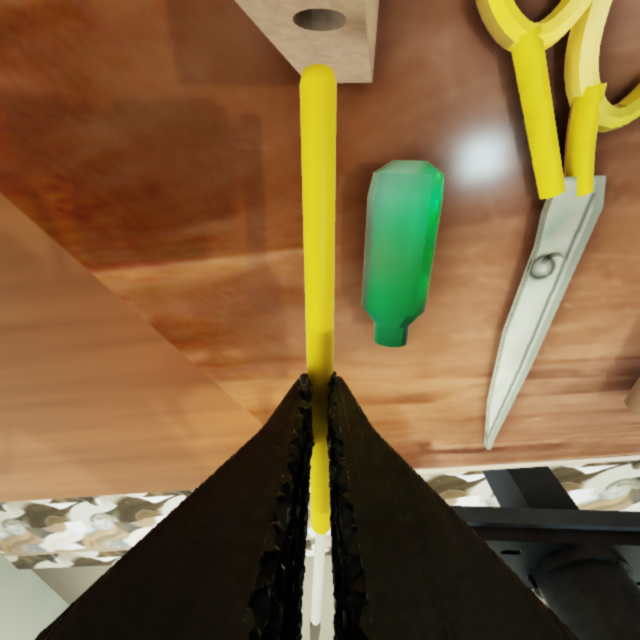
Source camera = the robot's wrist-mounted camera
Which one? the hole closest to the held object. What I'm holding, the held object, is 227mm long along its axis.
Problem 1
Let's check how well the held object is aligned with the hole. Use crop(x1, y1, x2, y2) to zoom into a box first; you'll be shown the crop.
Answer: crop(230, 0, 480, 250)
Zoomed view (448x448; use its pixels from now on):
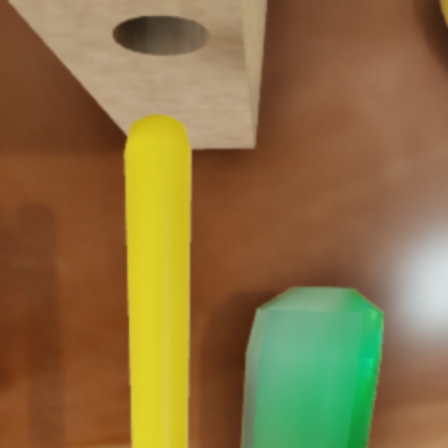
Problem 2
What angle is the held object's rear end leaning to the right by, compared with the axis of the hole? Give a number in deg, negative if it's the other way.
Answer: 1
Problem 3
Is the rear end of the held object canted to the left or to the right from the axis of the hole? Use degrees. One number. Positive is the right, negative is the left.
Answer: 1
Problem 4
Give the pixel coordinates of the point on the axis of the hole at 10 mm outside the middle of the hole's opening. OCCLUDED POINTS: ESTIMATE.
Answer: (159, 145)
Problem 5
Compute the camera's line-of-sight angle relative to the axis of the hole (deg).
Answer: 73 deg
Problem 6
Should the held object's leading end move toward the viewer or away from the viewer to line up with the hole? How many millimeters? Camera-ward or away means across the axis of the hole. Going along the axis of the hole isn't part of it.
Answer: away, 2 mm
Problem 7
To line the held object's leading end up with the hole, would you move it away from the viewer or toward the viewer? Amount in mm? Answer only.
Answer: away, 2 mm
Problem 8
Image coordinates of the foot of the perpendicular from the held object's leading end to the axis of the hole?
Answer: (160, 125)
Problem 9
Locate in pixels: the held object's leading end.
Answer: (157, 120)
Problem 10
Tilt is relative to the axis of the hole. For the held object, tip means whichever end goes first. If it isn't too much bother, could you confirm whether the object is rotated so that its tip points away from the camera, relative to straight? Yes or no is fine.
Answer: Yes
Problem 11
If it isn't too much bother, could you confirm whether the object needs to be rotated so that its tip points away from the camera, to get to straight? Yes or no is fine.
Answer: No
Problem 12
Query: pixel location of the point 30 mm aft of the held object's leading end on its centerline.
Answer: (157, 388)
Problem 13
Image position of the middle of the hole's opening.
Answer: (161, 37)
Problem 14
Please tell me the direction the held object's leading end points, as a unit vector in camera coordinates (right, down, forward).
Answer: [0.01, -0.93, -0.37]
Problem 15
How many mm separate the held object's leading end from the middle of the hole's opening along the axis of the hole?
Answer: 8 mm
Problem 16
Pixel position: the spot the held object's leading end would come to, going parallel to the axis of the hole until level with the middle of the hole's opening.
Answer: (159, 29)
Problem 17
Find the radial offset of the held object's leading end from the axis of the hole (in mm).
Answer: 2 mm
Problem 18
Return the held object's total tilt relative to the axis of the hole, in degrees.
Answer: 5 deg
